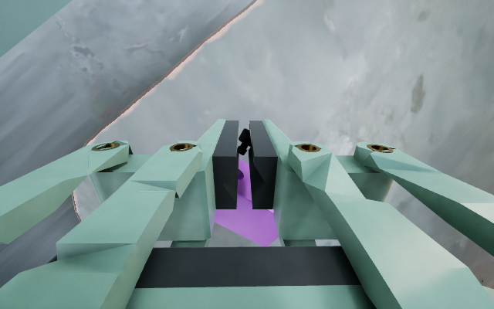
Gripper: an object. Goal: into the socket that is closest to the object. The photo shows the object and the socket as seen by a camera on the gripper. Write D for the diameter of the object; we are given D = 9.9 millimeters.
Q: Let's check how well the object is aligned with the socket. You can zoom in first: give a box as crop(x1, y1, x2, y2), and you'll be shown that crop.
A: crop(190, 120, 290, 220)
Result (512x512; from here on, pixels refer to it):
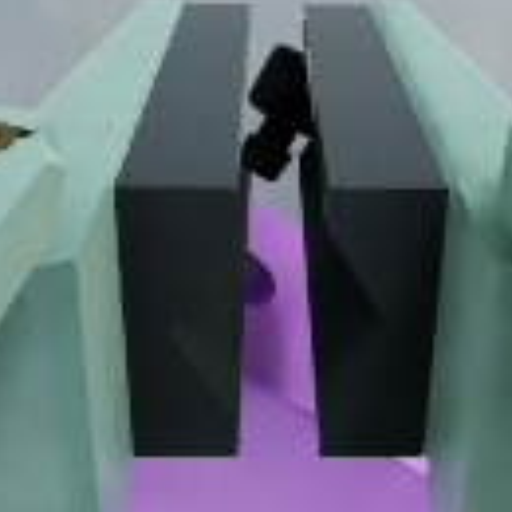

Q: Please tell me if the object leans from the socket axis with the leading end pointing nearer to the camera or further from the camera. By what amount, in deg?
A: nearer, 23.0 deg
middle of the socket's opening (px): (237, 271)
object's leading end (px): (255, 173)
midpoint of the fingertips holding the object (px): (275, 100)
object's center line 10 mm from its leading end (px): (297, 95)
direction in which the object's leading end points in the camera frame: [-0.48, 0.87, 0.08]
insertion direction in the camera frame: [-0.51, 0.73, 0.46]
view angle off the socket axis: 55.7 deg
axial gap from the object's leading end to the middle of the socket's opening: 12.6 mm
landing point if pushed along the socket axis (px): (204, 249)
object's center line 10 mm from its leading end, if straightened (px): (300, 105)
